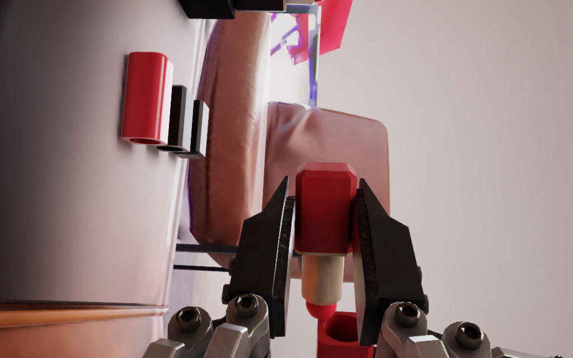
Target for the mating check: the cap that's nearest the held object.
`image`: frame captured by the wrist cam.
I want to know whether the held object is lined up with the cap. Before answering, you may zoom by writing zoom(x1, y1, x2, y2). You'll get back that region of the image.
zoom(240, 188, 410, 358)
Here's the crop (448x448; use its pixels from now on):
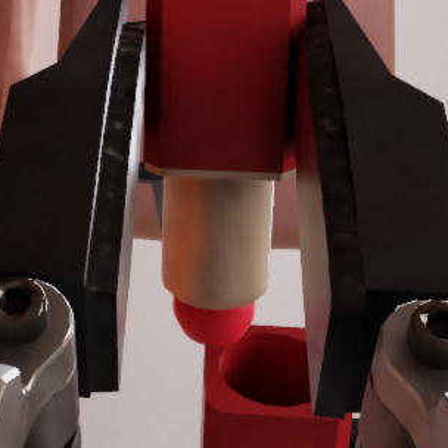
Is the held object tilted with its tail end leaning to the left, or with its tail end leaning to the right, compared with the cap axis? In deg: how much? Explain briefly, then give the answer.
Leading end at (212, 338)
30 mm back along its center line: (219, 146)
If it were straight, that would be at (222, 154)
The difference has a component of 3.7 px to the left
At about 7.2 px/mm, that's 3.7 / 7.2 = 0.5 mm
Its tail end leans asin(0.5 / 30) = 1° that way, so its leading end points to the right
Final answer: left, 1 degree
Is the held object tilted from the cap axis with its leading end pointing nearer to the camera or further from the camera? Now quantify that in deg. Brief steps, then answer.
If it were straight, the held object would be seen about 54° from end-on
It's seen about 59° from end-on
Its tail end leans 59 - 54 = 5° further from the camera, so its leading end points nearer to the camera
Final answer: nearer, 5 degrees
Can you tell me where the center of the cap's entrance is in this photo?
(275, 368)
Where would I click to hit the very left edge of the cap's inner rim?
(218, 362)
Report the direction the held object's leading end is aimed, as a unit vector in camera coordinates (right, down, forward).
[-0.01, 0.97, 0.23]
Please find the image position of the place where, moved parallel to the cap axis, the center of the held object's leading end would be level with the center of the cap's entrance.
(211, 362)
